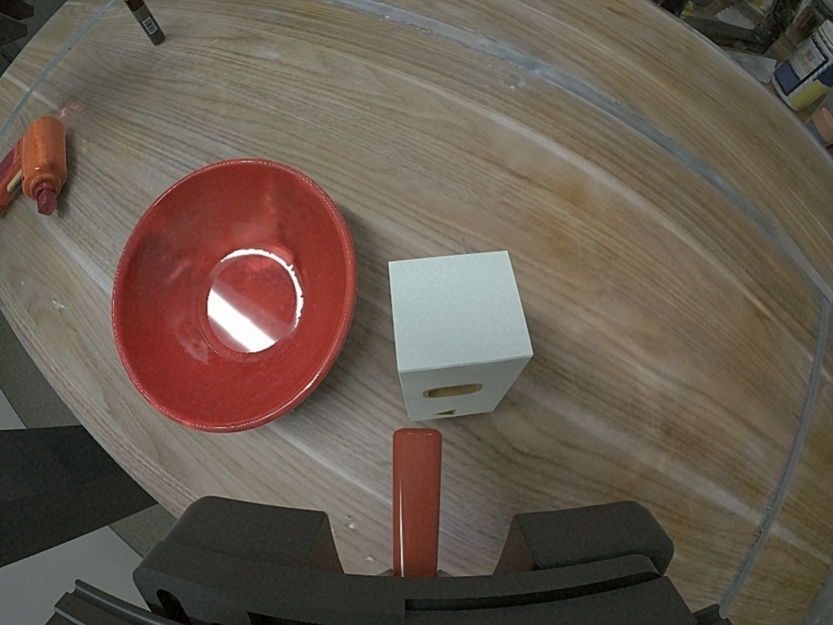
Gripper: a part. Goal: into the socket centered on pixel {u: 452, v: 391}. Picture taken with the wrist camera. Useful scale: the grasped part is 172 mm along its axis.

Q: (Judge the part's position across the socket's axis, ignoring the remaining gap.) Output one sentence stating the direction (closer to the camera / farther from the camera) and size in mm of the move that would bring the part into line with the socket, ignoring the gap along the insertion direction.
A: Move it 2.6 mm farther from the camera.
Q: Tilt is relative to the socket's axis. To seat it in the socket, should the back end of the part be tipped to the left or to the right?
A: right
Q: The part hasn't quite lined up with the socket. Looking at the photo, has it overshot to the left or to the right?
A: It has overshot to the left.
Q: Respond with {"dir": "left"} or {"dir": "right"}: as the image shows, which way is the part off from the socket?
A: {"dir": "left"}
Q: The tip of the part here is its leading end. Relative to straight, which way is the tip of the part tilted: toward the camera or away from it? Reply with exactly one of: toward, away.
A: away
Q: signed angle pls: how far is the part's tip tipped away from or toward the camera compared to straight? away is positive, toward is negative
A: +3°
